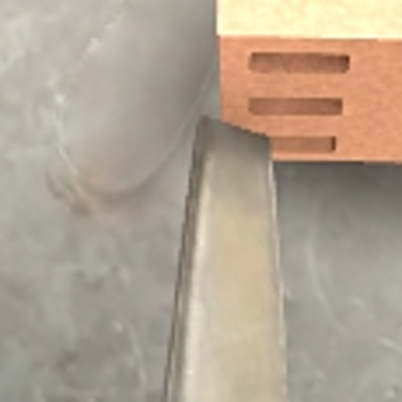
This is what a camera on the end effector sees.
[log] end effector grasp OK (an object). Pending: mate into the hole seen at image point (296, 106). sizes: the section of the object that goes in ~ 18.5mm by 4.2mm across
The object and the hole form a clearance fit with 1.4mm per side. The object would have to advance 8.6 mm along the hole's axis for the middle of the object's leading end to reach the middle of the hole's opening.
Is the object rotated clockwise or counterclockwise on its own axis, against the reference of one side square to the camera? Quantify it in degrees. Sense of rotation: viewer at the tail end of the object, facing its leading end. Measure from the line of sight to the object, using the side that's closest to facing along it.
20° clockwise
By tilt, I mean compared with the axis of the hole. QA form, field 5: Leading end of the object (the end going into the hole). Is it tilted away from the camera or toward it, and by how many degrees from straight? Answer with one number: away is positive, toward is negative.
15°
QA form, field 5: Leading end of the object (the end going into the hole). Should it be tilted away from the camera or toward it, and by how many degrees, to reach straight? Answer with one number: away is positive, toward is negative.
-15°
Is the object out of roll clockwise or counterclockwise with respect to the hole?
Clockwise
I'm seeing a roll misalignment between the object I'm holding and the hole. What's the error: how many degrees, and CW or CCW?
21° CW
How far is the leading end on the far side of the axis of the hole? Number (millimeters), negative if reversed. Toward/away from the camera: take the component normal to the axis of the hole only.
-2
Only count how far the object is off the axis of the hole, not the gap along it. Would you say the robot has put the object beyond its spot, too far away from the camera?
No
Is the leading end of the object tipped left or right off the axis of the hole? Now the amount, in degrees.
0°
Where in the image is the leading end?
x=233, y=131
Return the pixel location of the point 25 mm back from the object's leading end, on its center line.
x=231, y=209
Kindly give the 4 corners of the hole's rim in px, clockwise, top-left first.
x=249, y=96, x=343, y=98, x=340, y=116, x=249, y=114
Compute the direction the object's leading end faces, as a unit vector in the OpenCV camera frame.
[0.06, -0.78, 0.62]
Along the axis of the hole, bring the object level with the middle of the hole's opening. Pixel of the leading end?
x=233, y=101
